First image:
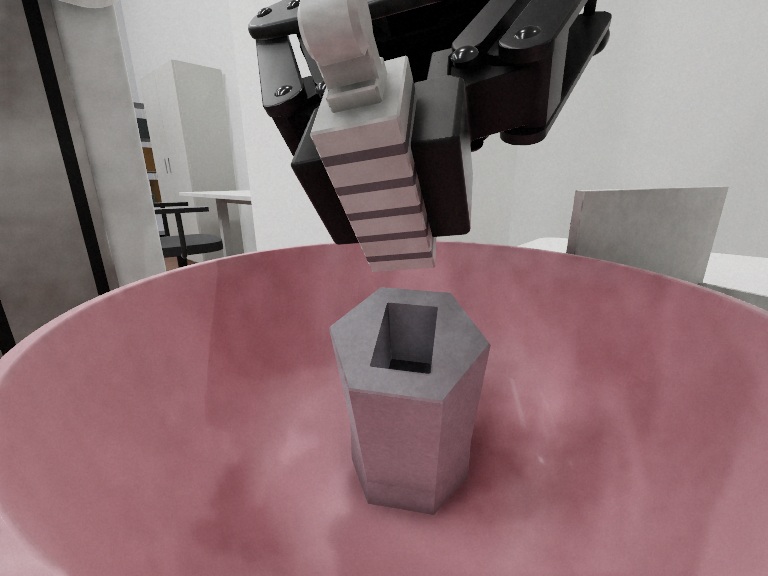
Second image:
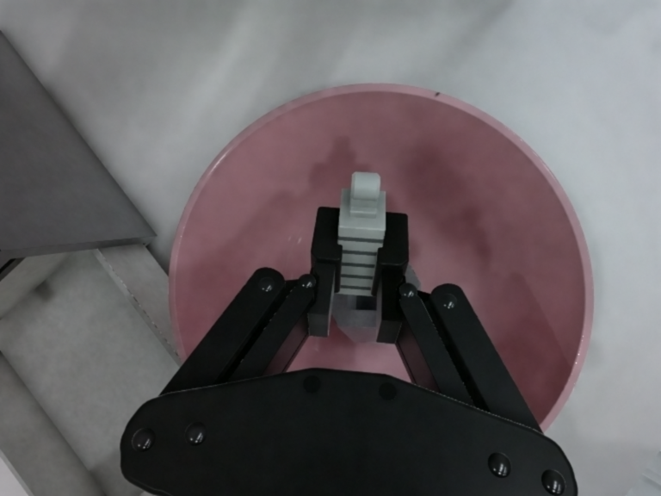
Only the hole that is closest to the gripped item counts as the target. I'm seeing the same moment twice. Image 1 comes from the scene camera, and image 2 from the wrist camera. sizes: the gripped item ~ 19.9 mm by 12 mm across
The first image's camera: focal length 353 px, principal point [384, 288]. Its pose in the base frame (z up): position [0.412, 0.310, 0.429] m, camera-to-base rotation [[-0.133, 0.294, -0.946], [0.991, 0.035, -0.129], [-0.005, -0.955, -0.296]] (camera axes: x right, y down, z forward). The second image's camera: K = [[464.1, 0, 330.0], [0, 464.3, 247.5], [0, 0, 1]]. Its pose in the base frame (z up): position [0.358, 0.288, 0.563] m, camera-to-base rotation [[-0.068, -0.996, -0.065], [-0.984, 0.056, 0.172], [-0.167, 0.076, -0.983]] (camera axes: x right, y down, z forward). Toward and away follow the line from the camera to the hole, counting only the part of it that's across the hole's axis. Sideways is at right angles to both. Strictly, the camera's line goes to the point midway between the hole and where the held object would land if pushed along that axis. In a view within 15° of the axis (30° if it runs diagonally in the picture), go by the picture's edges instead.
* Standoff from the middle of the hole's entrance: 27.6 mm
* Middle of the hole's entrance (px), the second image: [366, 281]
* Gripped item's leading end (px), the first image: [407, 228]

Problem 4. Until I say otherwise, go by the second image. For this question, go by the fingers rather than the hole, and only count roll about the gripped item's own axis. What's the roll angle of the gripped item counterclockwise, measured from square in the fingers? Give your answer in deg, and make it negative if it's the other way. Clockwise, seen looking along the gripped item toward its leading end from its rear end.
1.0
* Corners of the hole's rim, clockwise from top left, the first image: [387, 302], [437, 306], [430, 374], [369, 366]

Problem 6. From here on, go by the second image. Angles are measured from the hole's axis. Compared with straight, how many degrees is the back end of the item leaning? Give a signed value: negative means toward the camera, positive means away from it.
+13.5°
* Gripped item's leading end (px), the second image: [356, 268]
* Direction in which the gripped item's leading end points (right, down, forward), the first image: [0.28, 0.51, 0.81]
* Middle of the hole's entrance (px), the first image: [406, 334]
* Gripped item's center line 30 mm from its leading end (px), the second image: [363, 202]
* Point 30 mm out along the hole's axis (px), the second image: [356, 257]
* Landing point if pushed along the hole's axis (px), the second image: [365, 288]
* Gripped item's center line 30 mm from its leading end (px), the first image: [354, 77]

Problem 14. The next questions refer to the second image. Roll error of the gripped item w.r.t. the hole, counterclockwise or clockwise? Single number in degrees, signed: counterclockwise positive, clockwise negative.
1.3
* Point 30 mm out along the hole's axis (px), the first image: [403, 225]
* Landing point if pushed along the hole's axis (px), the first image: [408, 326]

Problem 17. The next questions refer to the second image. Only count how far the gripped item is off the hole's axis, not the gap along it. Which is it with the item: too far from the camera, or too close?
Too close to the camera, 2.4 mm.

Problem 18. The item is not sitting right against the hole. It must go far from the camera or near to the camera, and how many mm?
Far from the camera, by 2.4 mm.
